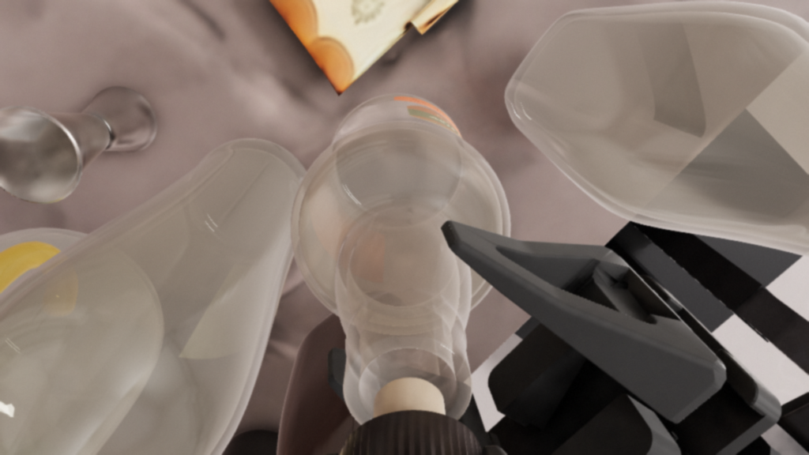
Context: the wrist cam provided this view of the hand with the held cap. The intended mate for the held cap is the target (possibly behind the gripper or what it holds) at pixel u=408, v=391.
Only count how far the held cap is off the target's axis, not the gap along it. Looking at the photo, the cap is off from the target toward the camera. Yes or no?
Yes
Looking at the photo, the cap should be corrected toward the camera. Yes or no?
No
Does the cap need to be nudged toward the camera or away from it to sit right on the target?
Away from it
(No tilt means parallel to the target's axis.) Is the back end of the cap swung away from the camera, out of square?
Yes
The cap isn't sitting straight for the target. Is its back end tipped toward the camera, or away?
Away
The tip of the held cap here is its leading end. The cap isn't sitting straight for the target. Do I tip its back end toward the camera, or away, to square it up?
Toward
